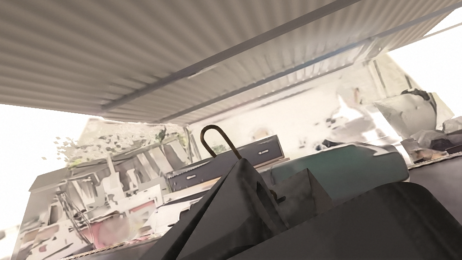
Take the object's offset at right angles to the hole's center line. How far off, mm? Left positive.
2 mm
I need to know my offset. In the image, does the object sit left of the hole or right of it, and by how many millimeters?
Left of it, 2 mm
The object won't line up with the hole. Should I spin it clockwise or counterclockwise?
Spin it 17.5° clockwise.
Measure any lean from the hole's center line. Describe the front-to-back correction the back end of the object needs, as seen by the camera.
Leaning toward the camera
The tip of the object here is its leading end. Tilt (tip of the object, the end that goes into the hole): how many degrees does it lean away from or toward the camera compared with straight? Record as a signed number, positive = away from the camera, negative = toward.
-10.5°
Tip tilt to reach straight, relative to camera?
10.5° away from the camera.
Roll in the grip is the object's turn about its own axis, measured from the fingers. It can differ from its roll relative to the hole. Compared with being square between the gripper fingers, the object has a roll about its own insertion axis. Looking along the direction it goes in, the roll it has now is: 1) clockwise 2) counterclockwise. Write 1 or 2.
2
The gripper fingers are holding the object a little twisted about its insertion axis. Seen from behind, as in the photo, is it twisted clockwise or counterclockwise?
Counterclockwise
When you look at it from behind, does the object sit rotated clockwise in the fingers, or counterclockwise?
counterclockwise
